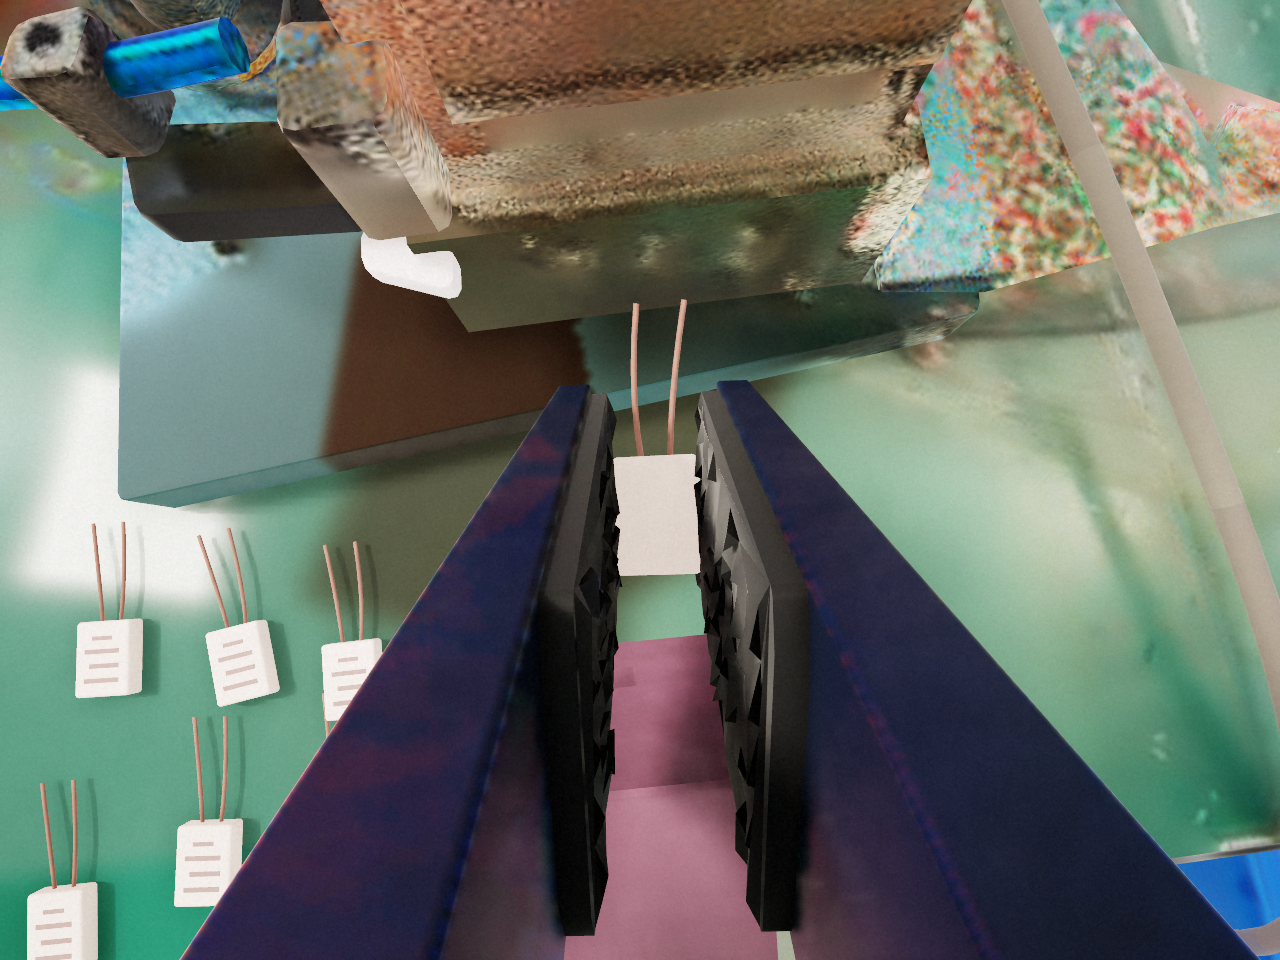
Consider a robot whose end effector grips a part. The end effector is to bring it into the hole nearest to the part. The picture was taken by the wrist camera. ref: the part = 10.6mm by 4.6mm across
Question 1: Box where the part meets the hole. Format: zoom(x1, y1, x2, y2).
zoom(350, 200, 950, 800)
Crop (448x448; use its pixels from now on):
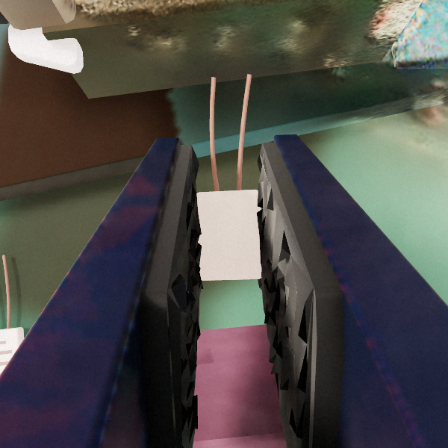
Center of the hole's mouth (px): (182, 358)
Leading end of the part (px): (231, 279)
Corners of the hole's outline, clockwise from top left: (151, 353), (214, 347), (215, 362), (149, 369)
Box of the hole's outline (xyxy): [149, 347, 215, 369]
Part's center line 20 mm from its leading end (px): (227, 160)
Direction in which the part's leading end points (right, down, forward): [0.03, 1.00, -0.08]
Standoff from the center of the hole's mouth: 14.9 mm
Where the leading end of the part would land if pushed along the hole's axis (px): (238, 360)
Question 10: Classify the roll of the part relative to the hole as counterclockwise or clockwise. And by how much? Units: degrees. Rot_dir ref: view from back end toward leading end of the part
9° clockwise
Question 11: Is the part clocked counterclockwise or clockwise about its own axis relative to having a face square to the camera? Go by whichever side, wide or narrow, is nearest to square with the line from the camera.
Clockwise
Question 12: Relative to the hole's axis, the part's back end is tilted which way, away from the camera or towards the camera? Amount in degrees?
18° away
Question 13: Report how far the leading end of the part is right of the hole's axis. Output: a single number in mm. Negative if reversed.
9.7
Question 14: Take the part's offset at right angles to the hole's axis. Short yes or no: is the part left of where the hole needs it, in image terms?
No
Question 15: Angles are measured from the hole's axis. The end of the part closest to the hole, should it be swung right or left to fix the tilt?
It should be swung right.
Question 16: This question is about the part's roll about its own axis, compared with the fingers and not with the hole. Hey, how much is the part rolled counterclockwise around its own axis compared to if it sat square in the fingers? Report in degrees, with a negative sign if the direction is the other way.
-8
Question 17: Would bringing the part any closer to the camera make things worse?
Yes
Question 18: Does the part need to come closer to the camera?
No.
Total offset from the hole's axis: 10.2 mm
